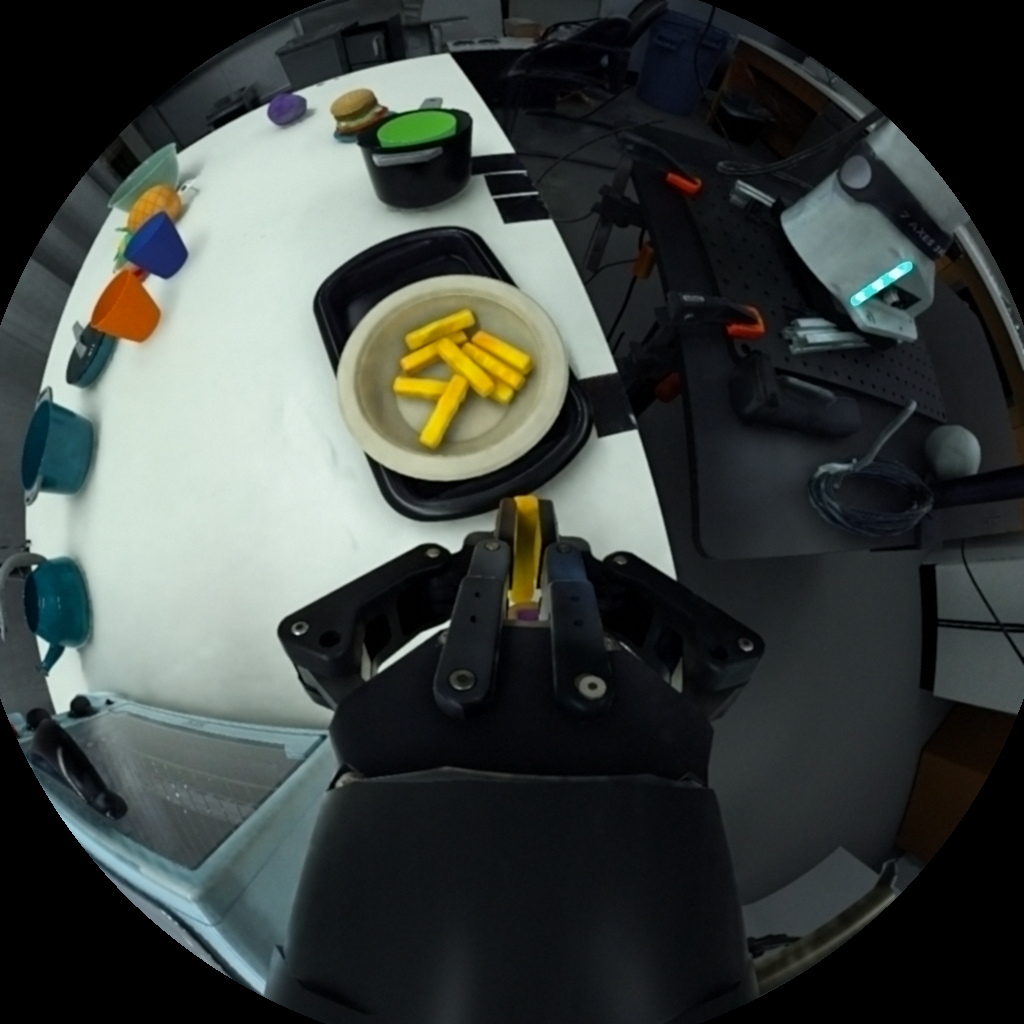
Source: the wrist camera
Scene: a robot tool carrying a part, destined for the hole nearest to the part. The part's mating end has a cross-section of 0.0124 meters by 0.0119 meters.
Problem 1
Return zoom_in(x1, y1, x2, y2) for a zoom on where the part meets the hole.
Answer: zoom_in(450, 500, 630, 680)
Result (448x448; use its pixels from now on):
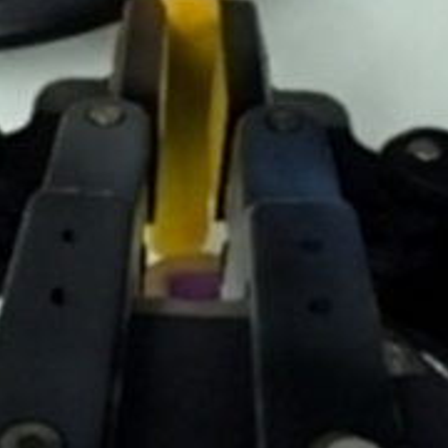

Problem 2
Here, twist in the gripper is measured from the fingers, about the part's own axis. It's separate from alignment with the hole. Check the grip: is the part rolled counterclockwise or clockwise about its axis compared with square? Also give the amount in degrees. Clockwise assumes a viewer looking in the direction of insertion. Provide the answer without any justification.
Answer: 14 deg counterclockwise

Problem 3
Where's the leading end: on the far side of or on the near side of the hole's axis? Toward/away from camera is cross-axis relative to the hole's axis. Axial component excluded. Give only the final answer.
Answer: Near side

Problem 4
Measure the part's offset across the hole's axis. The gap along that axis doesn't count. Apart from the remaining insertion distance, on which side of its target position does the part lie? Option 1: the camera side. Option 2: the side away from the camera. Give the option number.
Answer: 1

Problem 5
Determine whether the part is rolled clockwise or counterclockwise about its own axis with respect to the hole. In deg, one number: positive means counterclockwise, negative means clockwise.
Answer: +11

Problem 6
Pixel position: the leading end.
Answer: (173, 241)

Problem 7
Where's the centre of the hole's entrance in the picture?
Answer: (201, 296)

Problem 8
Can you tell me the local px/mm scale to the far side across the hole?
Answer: 3.2

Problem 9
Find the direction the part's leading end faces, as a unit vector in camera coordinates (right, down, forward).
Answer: [-0.05, 0.88, 0.47]

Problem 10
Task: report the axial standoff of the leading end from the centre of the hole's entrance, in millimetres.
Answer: 19.2

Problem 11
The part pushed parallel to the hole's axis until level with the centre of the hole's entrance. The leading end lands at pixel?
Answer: (166, 308)
